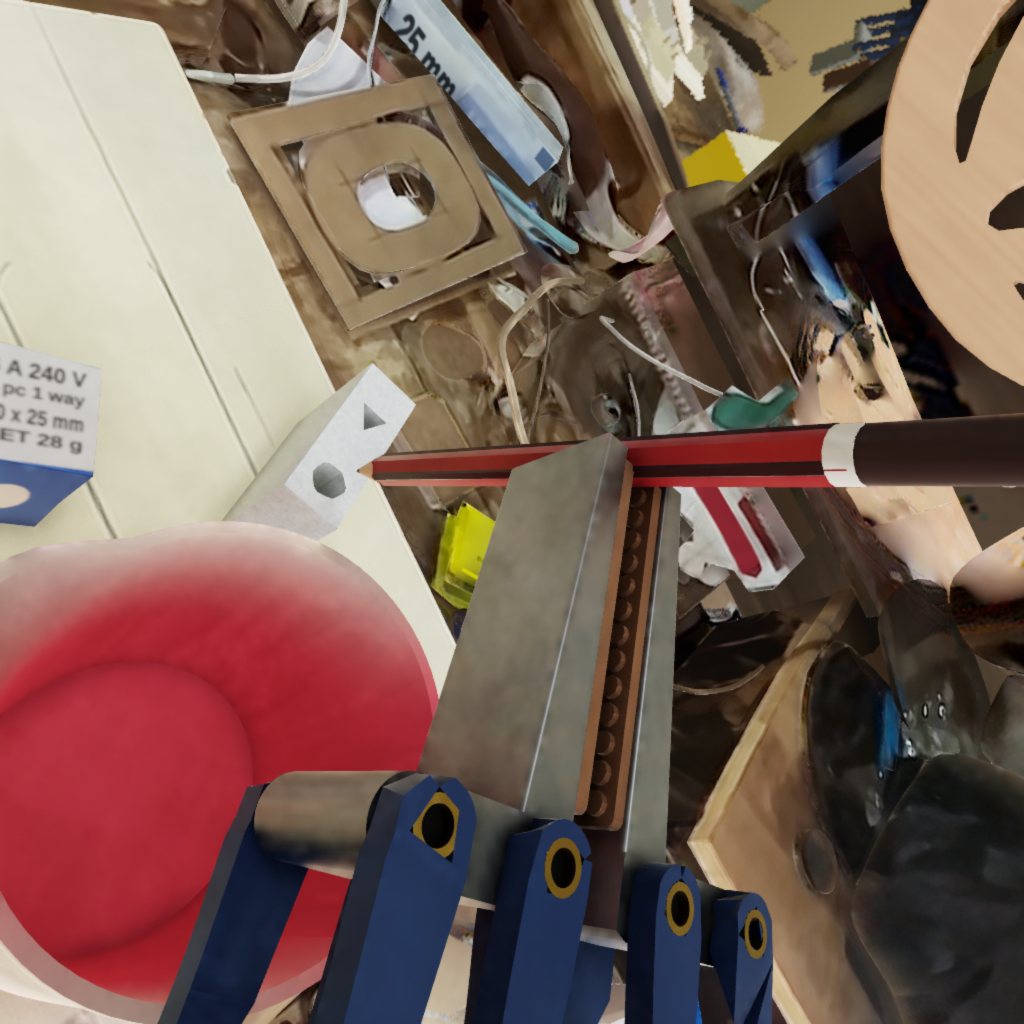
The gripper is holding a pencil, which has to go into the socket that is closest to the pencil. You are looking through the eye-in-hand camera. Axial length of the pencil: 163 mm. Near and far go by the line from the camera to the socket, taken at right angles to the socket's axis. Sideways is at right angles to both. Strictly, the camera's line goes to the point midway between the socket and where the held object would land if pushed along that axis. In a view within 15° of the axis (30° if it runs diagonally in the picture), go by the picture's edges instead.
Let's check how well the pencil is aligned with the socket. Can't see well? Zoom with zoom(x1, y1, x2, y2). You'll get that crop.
zoom(270, 400, 450, 580)
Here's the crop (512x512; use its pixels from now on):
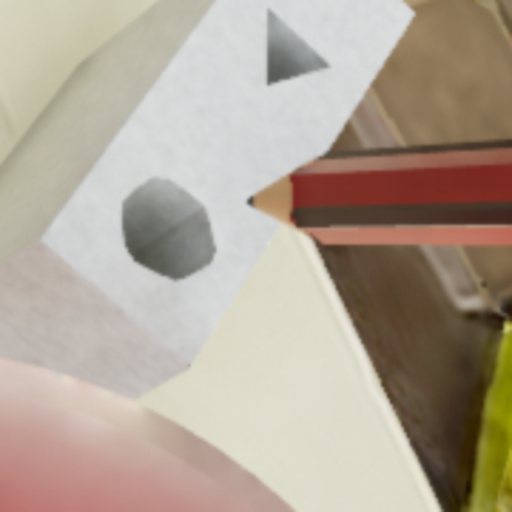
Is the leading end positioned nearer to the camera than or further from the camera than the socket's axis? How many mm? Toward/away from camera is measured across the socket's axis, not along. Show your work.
Leading end at x=248, y=201, socket at x=168, y=229
Gap along the axis ≈ 17.3 mm
Pushed straight in, it lands at x=155, y=261
Its miss has a component of 28.9 px nearer to the camera
Scale that way ≈ 8.24 px/mm
Offset = 28.9 / 8.24 = 3.5 mm
Answer: Nearer, 3.5 mm
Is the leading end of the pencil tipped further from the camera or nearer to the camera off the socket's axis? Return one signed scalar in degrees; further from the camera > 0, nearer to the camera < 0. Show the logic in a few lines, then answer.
Leading end at x=248, y=201
30 mm back along its center line: x=411, y=196
If it were straight, that would be at x=438, y=79
The difference has a component of 71.3 px nearer to the camera
At about 8.72 px/mm, that's 71.3 / 8.72 = 8.2 mm
Its back end leans asin(8.2 / 30) = 16° that way, so its leading end points further from the camera
Answer: 16
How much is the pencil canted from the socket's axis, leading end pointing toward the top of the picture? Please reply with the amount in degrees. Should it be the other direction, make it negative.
13
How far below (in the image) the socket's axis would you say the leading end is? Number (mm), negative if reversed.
2.0
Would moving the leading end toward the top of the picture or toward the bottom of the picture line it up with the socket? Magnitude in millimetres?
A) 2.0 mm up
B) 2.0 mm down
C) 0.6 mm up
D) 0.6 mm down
A
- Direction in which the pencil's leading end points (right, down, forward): [-0.61, -0.03, 0.80]
